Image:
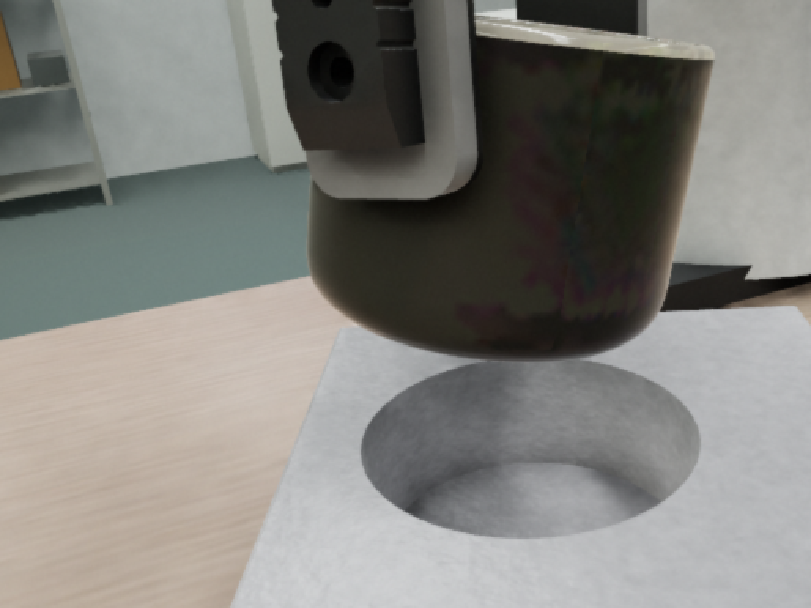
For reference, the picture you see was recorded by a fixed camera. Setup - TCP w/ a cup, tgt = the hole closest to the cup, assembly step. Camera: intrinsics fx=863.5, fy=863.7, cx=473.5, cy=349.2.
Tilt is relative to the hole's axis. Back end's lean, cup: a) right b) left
a
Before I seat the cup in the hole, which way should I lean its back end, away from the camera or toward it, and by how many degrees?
Toward the camera, by 4 degrees.
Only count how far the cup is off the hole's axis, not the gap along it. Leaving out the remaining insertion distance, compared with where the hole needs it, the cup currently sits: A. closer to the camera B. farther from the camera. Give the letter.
A
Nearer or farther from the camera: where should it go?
farther
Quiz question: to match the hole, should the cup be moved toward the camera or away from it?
Away from it
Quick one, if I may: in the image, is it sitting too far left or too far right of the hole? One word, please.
left
